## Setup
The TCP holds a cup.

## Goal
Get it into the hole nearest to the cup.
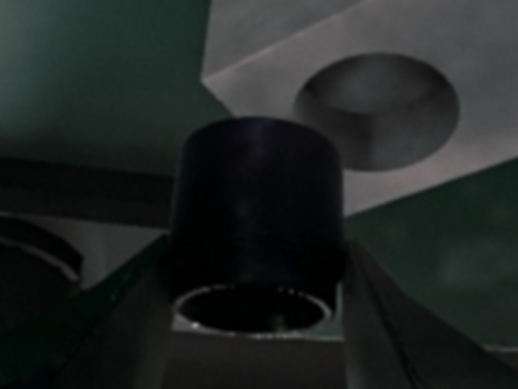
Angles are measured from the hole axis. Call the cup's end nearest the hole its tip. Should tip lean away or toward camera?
away
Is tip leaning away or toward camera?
toward
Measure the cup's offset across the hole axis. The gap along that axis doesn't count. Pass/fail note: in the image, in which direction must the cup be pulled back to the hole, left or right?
Right
